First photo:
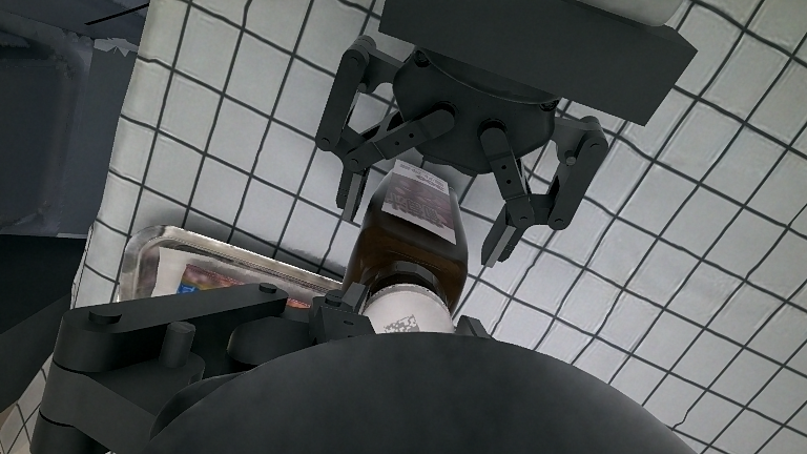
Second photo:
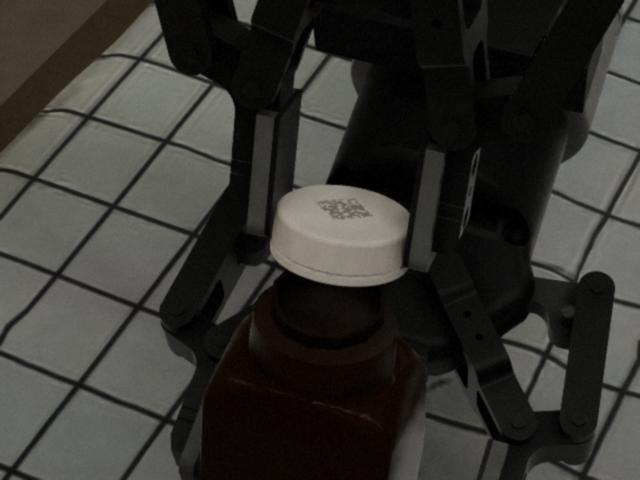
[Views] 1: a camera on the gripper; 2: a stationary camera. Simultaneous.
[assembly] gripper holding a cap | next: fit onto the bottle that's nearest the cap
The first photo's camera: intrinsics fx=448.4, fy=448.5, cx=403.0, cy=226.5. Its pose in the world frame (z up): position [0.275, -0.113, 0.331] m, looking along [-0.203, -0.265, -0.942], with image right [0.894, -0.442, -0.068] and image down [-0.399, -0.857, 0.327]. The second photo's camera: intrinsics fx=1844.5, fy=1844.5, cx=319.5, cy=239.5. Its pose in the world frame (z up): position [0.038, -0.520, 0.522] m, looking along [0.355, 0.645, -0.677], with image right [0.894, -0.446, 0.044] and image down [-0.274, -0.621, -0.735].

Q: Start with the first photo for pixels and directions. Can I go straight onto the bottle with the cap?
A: No. Tilt the cap's tail end 3° to the left and 17° further from the camera, pivoting on its leading end. Move the cap 2.3 mm to the left and 1.7 mm nearer to the camera. Then guide it straight on.
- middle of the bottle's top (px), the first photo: (402, 304)
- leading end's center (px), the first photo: (404, 331)
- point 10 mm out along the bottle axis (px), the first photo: (401, 316)
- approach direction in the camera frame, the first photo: [0.07, -0.33, 0.94]
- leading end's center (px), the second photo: (339, 254)
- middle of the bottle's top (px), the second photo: (328, 296)
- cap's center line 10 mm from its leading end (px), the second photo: (344, 221)
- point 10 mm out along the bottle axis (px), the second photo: (330, 270)
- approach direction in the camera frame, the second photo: [-0.04, 0.73, 0.68]
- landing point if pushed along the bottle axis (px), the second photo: (336, 301)
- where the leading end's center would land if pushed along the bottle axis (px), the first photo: (407, 308)
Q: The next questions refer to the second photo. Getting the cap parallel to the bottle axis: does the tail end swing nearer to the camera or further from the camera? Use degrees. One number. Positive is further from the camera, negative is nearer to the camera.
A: -17
